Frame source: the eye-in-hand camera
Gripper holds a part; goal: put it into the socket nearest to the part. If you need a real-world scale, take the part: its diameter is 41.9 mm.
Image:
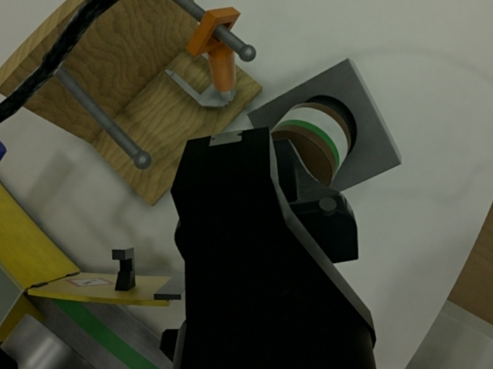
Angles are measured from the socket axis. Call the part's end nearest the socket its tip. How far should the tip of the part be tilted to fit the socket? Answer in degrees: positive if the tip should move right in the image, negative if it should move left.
-10°

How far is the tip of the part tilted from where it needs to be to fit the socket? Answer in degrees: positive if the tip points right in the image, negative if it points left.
+10°

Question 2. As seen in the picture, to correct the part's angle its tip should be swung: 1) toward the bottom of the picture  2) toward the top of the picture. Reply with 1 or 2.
1

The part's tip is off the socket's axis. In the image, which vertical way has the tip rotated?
Up
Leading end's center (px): [317, 133]
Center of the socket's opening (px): [320, 131]
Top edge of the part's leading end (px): [311, 101]
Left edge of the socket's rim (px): [286, 129]
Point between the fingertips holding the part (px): [274, 181]
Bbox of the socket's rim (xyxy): [286, 94, 356, 166]
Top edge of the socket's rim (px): [321, 94]
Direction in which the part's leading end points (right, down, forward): [0.46, -0.52, 0.72]
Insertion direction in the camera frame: [0.34, -0.12, 0.93]

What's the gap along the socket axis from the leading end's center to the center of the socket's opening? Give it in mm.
Unclear when looking along the axis: roughly 8 to 31 mm. A look from the side would help.
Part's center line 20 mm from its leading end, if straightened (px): [309, 137]
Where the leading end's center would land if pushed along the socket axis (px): [321, 130]
